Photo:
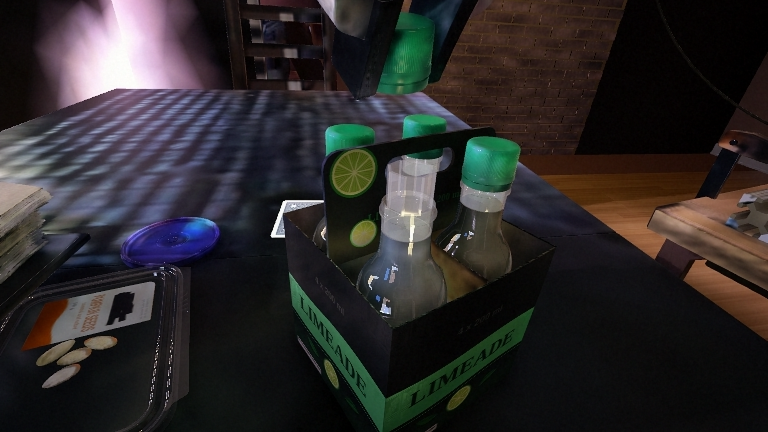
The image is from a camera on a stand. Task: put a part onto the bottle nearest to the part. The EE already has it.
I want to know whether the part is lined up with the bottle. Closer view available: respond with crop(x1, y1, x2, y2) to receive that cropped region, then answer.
crop(260, 0, 490, 230)
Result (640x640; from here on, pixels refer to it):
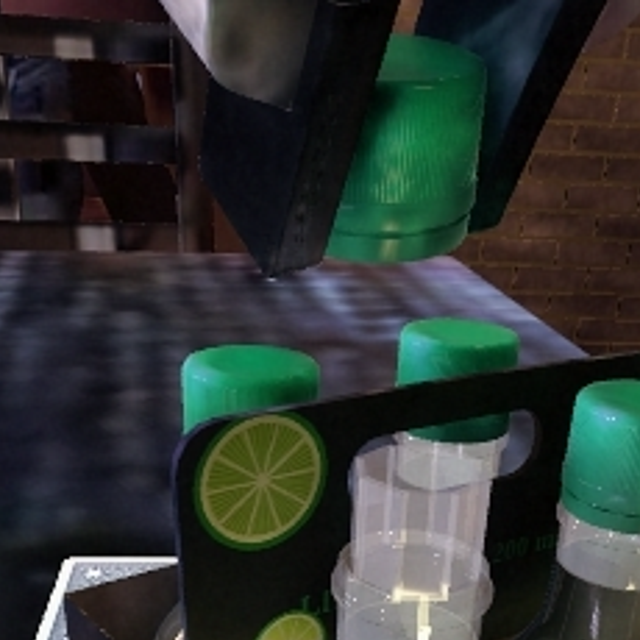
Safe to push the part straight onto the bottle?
No. Tilt the part's upper end 13° away from the camera, pivoting on its bottom. Move the part 9 mm right and 4 mm towards the camera. Then slide it straight on.
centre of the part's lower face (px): (373, 225)
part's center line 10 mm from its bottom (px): (378, 147)
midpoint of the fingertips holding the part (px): (350, 206)
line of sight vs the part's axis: 69°
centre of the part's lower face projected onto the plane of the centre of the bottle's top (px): (361, 456)
